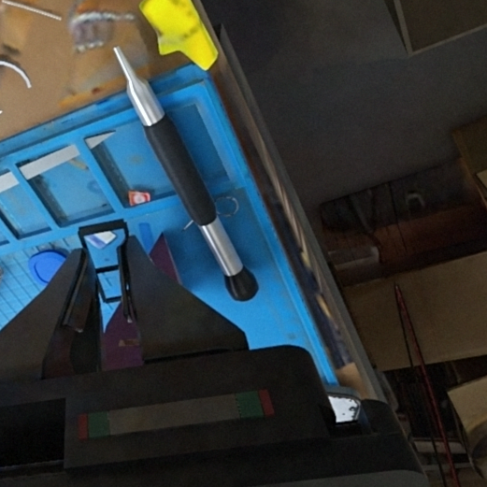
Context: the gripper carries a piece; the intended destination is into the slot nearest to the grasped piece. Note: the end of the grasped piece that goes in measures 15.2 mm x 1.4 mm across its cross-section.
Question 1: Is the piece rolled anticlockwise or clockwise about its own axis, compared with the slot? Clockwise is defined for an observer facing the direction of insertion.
Anticlockwise

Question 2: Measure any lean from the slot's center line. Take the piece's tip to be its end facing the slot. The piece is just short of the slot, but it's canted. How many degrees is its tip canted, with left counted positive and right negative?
+7°

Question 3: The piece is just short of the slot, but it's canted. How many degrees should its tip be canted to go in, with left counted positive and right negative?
-7°

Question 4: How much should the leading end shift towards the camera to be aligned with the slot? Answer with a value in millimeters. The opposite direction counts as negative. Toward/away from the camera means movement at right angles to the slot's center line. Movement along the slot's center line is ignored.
-5

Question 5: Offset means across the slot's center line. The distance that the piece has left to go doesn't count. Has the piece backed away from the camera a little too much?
No

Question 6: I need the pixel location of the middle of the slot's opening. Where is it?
(142, 341)

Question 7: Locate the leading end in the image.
(123, 299)

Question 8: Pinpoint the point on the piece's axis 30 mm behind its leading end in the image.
(103, 230)

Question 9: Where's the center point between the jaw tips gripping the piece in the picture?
(111, 261)

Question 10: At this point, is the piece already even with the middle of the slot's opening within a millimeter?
No

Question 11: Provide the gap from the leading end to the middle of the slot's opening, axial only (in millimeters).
27 mm

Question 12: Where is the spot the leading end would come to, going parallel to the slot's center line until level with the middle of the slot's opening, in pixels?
(147, 349)
